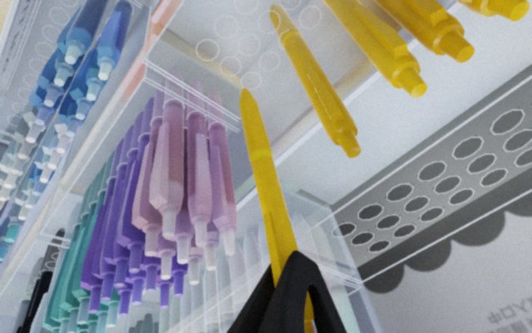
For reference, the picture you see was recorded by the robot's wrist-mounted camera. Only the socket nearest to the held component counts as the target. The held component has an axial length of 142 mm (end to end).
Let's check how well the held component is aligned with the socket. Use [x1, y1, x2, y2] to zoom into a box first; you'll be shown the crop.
[200, 40, 300, 140]
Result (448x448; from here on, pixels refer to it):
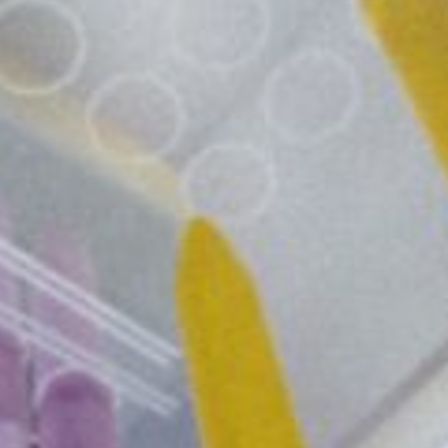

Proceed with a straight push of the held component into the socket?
No. Swing the held component's tail end 10.3° toward the viewer, pivoting on its leading end. Shift the held component 5 mm to the right and 2 mm toward the viewer. Then guide it straight in.

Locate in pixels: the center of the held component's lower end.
(197, 221)

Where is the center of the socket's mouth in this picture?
(227, 185)

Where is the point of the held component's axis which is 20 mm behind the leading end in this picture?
(224, 328)

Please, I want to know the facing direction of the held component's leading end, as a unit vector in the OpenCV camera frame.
[-0.21, -0.82, 0.54]

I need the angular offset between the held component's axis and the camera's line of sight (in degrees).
43.6

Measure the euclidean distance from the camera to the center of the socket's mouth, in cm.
20.9 cm

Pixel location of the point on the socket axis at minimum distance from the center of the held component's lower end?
(232, 202)

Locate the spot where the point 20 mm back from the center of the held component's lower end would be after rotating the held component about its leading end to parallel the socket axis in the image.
(217, 308)

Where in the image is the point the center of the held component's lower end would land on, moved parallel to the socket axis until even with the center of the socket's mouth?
(194, 204)

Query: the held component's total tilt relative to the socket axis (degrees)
10.3
